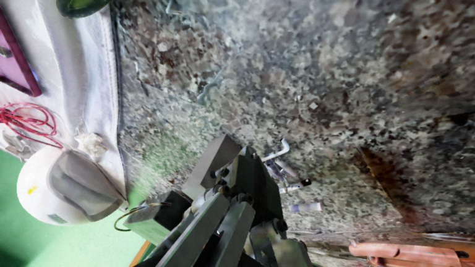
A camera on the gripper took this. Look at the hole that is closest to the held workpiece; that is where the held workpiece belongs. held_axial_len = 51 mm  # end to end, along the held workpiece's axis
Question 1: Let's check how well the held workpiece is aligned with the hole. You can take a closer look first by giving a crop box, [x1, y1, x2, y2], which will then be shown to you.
[160, 120, 260, 220]
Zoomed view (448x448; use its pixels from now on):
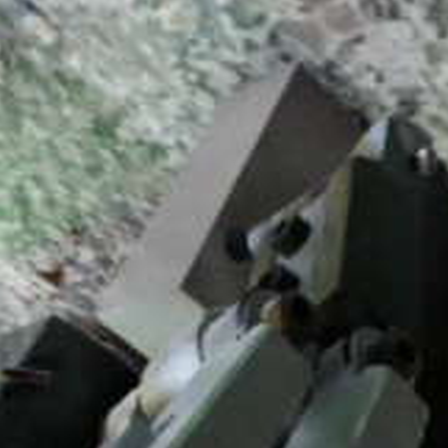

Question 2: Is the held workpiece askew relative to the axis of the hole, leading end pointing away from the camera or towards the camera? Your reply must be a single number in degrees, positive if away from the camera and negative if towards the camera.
2

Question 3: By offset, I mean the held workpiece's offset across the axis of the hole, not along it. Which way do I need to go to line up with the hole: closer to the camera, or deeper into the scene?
Deeper into the scene.

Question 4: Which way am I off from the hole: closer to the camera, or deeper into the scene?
Closer to the camera.

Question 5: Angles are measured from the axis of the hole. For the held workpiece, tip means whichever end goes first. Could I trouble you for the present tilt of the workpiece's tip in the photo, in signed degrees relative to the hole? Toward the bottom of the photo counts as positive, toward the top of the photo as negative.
+10°

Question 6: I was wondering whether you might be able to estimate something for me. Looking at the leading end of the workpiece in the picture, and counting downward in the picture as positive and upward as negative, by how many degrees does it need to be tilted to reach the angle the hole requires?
-10°
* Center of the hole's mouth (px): (239, 244)
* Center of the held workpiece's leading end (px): (259, 244)
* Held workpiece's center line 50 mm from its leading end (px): (421, 139)
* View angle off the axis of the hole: 42°
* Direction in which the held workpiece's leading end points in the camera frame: [-0.63, 0.51, 0.58]
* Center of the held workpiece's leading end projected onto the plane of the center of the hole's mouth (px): (235, 253)
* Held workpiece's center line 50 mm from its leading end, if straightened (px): (447, 182)
